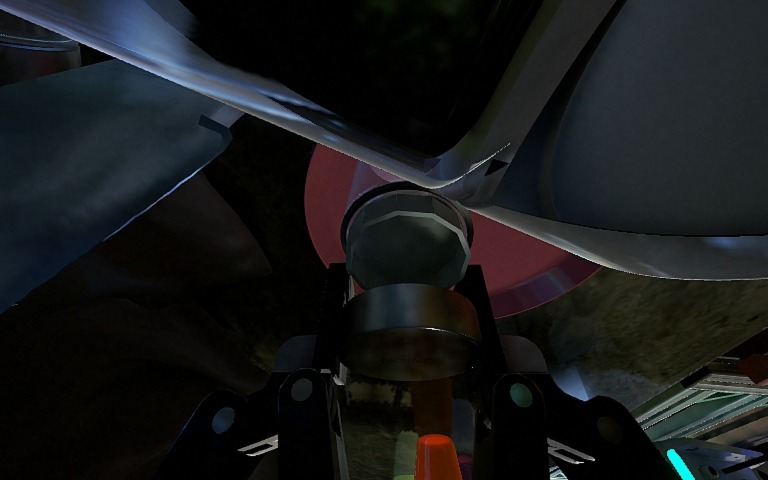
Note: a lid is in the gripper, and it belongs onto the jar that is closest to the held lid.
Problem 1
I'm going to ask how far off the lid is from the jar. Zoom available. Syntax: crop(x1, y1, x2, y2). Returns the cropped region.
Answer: crop(290, 180, 560, 450)
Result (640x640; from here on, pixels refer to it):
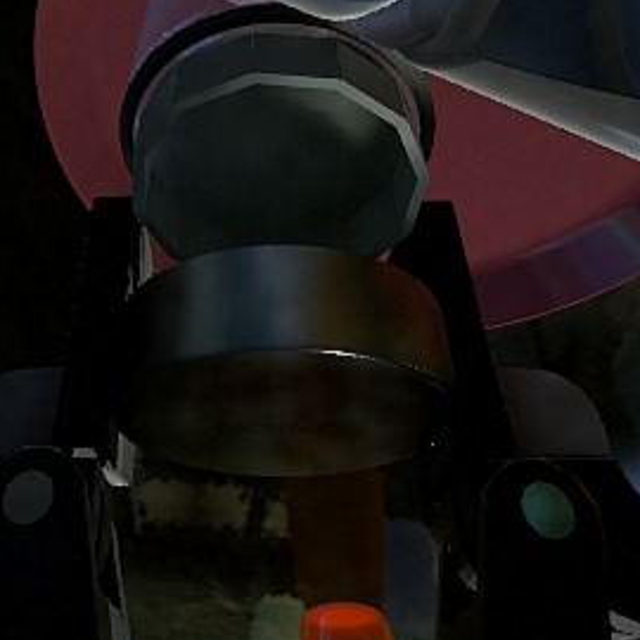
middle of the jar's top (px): [277, 196]
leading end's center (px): [278, 331]
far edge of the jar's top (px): [280, 290]
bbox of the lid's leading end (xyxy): [120, 243, 441, 394]
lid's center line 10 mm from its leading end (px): [281, 404]
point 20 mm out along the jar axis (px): [282, 330]
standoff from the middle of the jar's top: 6.6 mm
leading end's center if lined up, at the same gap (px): [278, 234]
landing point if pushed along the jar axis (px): [277, 293]
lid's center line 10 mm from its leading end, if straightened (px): [280, 399]
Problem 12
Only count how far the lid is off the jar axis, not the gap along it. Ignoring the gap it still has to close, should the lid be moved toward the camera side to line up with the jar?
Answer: Yes
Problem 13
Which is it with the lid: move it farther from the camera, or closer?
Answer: Move it closer to the camera, 19.4 mm.
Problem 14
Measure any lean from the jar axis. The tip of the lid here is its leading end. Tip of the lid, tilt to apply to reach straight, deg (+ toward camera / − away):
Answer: -8°
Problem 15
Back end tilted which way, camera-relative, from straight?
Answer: Away from the camera.
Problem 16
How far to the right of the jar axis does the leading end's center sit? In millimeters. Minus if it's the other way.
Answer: -0.4
